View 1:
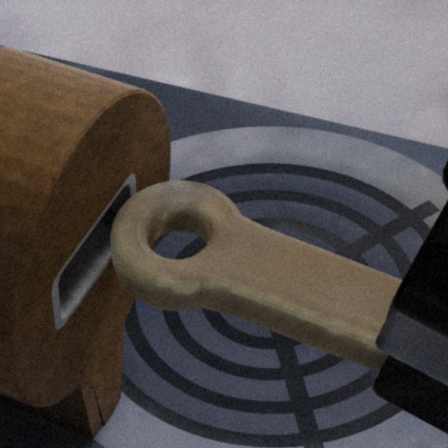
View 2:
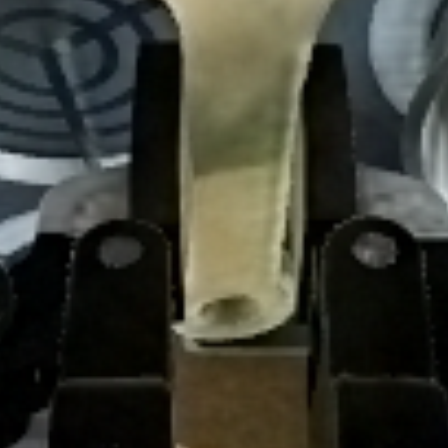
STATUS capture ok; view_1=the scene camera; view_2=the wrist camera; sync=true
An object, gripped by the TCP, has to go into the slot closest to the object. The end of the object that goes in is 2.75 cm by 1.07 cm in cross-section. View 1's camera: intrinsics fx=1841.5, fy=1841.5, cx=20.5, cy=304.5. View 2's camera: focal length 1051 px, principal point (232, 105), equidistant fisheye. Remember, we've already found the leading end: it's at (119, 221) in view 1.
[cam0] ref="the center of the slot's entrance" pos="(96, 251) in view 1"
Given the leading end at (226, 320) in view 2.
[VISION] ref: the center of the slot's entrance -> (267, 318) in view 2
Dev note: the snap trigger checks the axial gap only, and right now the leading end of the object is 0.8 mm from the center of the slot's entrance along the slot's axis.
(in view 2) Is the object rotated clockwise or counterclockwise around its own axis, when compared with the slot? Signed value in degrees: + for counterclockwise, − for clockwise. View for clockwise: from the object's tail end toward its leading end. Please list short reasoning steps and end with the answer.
Across its leading end, its midline runs from (197, 323) to (254, 318)
Matched to the slot, that would run from (197, 320) to (255, 321)
So it's rolled about 7° counterclockwise
=> 7
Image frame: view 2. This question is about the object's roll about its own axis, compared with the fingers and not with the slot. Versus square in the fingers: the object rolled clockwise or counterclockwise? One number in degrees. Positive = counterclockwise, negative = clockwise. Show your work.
Across its leading end, its midline runs from (197, 323) to (254, 318)
Square in the fingers, that would run from (197, 320) to (255, 321)
So it's rolled about 7° counterclockwise
=> 7
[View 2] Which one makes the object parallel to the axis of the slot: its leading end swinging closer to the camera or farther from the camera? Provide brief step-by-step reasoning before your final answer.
Leading end at (226, 320)
50 mm back along its center line: (235, 189)
If it were straight, that would be at (233, 205)
The difference has a component of 16.4 px farther from the camera
At about 5.07 px/mm, that's 16.4 / 5.07 = 3.2 mm
Its tail end leans asin(3.2 / 50) = 4° that way, so its leading end points closer to the camera
=> farther
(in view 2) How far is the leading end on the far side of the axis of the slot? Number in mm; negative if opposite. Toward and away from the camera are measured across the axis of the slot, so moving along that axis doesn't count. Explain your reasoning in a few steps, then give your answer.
View 2: leading end at (226, 320), slot at (267, 318)
View 1: leading end at (119, 221), slot at (96, 251)
Let g be the gap along the axis, d the offset away from view 2's camera, and s the offset to the right in view 2
s ≈ -8.6 mm
In view 2 it looks -1.8 mm out along the axis: 0.4 g + 0.92 d + 0.04 s = -1.8
In view 1 it looks 2.4 mm out along the axis: 0.93 g + 0.26 d - 0.25 s = 2.4
Solving: g = 0.8 mm, d = -1.9 mm
=> -1.9
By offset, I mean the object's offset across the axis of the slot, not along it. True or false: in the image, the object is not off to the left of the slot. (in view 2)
False
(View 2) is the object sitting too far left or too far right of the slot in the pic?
too far left
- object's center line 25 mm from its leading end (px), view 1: (227, 265)
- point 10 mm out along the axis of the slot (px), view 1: (139, 266)
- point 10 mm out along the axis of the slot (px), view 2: (270, 299)
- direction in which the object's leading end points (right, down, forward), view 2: [-0.04, 0.62, 0.78]
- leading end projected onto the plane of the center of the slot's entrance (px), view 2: (226, 322)
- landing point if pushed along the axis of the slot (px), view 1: (115, 220)
